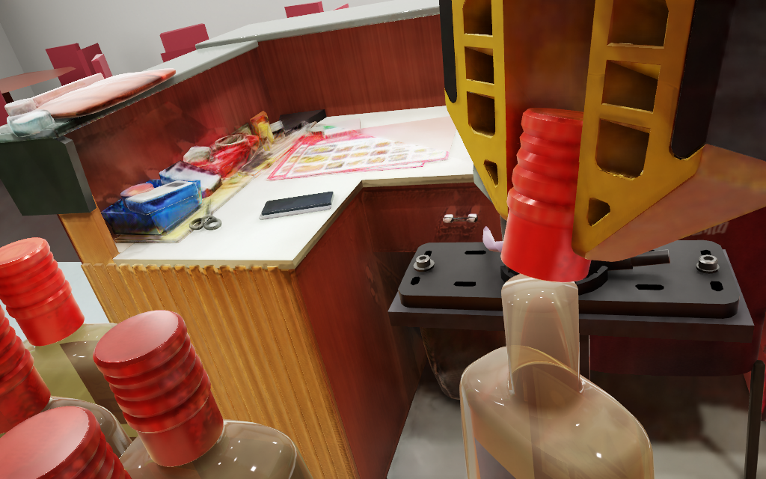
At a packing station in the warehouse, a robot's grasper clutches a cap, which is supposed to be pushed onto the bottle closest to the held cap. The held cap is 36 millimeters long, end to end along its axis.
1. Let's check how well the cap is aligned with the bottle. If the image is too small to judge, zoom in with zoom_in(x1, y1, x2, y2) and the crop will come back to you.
zoom_in(410, 30, 700, 320)
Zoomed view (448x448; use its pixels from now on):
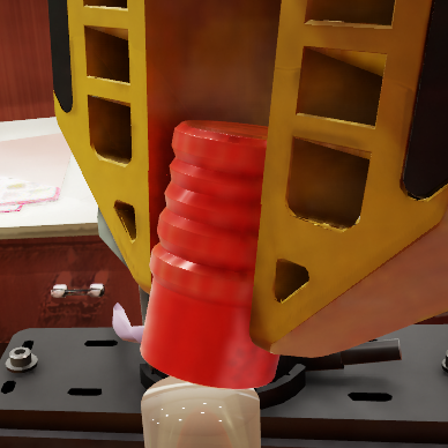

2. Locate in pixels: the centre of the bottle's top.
(199, 402)

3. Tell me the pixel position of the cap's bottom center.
(205, 364)

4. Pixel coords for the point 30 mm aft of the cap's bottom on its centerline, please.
(245, 175)

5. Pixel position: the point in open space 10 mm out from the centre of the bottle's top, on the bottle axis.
(195, 349)

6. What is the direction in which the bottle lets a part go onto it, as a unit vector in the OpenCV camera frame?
[0.18, 0.87, 0.46]

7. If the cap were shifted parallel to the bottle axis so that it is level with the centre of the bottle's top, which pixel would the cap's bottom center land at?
(207, 397)

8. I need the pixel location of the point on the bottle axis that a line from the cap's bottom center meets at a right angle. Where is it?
(197, 369)

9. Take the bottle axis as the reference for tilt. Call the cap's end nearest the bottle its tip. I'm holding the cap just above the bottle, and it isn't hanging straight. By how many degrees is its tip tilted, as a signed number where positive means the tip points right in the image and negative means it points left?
-14°

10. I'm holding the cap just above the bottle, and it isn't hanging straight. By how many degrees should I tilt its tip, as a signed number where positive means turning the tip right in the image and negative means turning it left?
14°

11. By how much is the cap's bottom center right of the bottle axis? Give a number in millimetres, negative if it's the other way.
1

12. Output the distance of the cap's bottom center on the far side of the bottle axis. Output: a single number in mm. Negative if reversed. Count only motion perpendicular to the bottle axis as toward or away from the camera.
1

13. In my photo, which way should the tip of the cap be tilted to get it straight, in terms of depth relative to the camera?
Away from the camera
